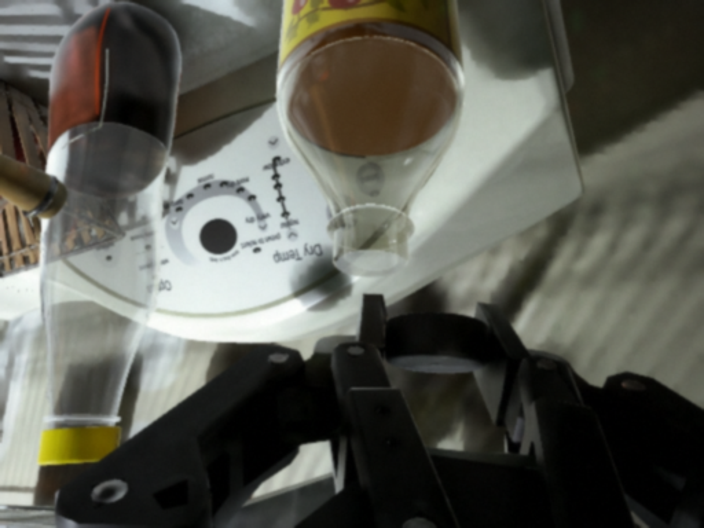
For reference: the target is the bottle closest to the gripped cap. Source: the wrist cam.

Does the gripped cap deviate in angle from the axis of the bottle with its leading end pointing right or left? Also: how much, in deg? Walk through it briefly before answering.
Leading end at (435, 325)
10 mm back along its center line: (435, 359)
If it were straight, that would be at (437, 359)
The difference has a component of 2.4 px left
At about 3.45 px/mm, that's 2.4 / 3.45 = 0.7 mm
Its rear end leans asin(0.7 / 10) = 4° that way, so its leading end points right
=> Right, 4 deg
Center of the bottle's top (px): (370, 264)
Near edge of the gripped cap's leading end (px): (438, 311)
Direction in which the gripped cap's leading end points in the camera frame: [0.08, -0.93, 0.36]
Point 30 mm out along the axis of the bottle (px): (371, 356)
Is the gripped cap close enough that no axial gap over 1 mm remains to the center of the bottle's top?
No
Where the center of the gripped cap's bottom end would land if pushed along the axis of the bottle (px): (431, 259)
